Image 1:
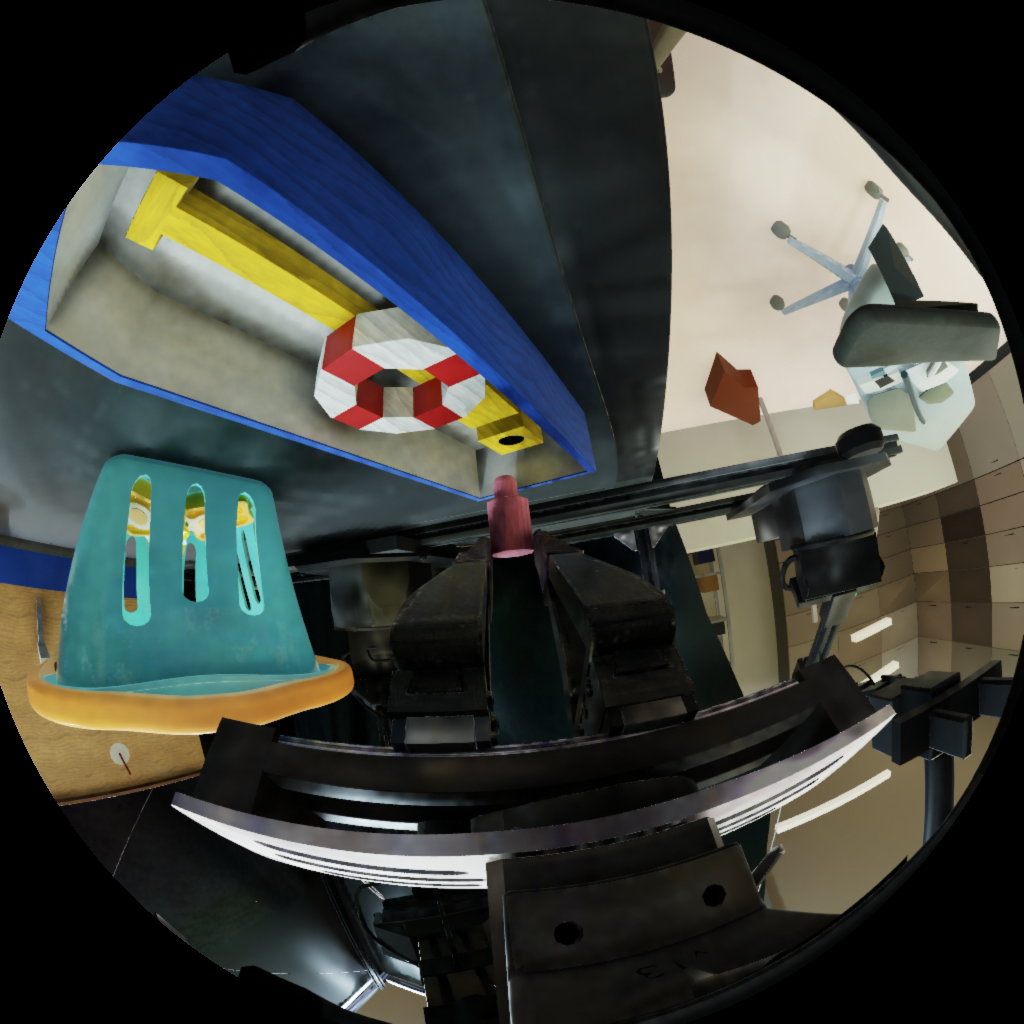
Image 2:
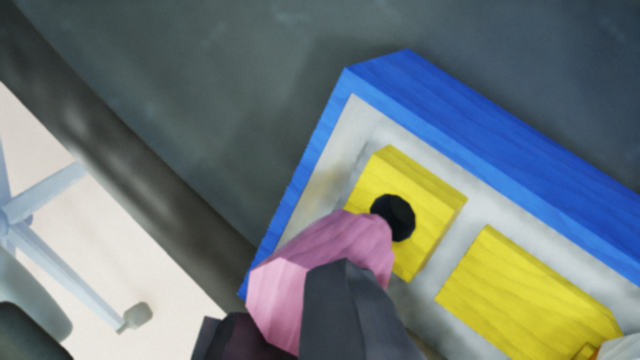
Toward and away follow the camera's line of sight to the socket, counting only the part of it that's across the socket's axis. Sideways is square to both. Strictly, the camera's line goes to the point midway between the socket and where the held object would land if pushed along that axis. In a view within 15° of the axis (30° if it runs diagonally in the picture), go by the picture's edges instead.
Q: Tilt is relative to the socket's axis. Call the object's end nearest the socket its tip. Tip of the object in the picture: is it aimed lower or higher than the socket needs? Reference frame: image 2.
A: higher
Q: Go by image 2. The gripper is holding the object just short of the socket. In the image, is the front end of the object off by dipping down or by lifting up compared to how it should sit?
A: up
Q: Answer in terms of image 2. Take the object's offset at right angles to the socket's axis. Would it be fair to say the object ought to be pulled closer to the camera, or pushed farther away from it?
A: pushed
